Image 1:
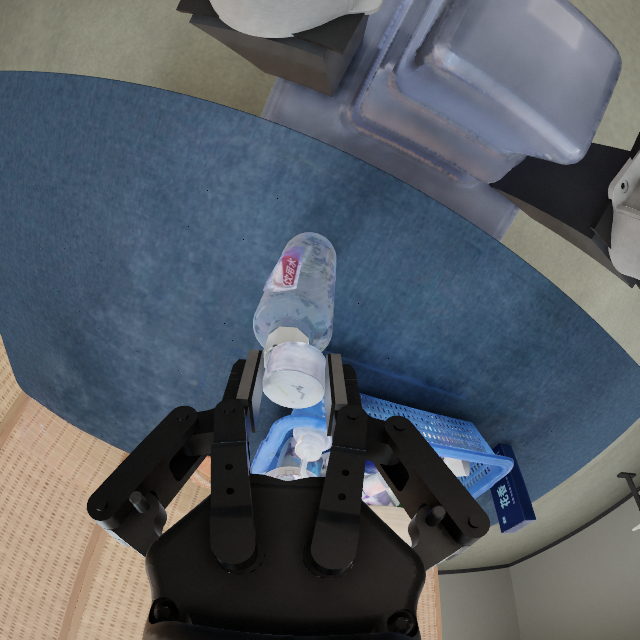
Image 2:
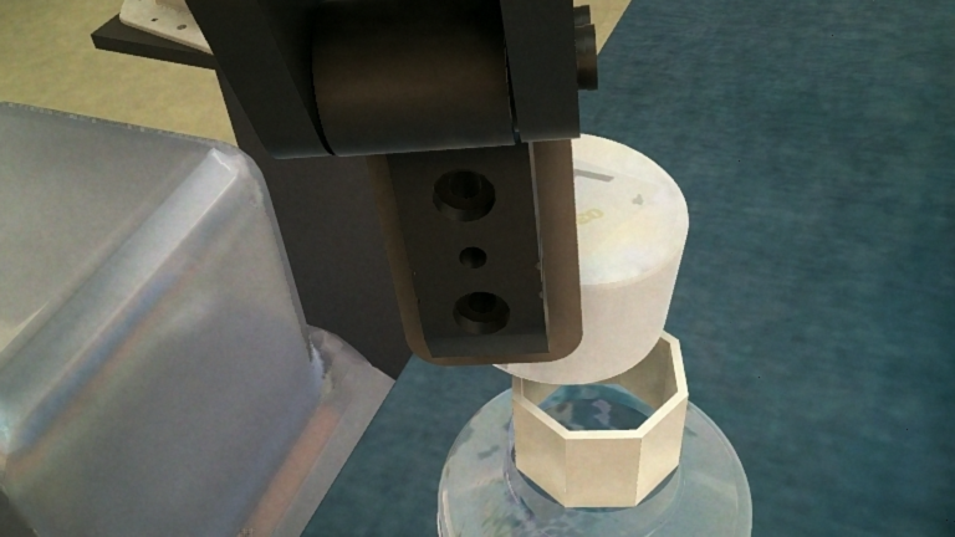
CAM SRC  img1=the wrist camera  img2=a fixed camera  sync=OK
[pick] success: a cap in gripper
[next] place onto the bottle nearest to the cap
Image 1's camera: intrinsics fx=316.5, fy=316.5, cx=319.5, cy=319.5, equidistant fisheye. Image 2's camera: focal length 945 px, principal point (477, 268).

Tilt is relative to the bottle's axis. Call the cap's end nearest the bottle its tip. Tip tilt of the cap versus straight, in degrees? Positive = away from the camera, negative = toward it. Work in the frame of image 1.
-6.1°
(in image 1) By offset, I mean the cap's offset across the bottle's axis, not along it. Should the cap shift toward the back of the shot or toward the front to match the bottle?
Toward the back
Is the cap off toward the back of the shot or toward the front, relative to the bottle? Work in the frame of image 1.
Toward the front
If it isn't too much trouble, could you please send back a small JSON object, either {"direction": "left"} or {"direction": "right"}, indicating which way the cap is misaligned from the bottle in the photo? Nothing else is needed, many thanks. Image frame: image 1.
{"direction": "right"}
